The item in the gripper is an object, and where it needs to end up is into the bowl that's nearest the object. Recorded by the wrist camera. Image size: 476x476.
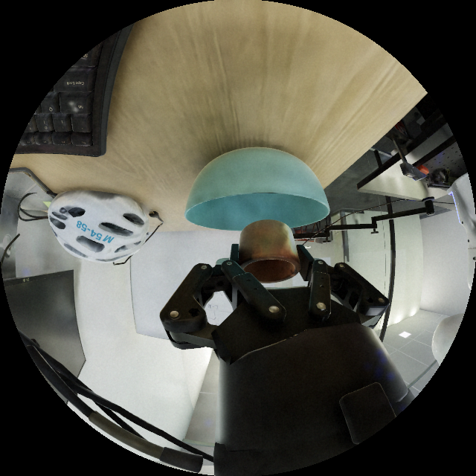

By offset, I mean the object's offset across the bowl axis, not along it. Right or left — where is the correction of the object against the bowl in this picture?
Left
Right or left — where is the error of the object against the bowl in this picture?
Right
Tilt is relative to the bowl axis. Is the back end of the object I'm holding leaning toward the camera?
Yes.
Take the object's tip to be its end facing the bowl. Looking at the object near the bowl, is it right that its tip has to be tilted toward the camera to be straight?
Yes
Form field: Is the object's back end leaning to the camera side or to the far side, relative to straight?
The back end leans 30° to the camera side.
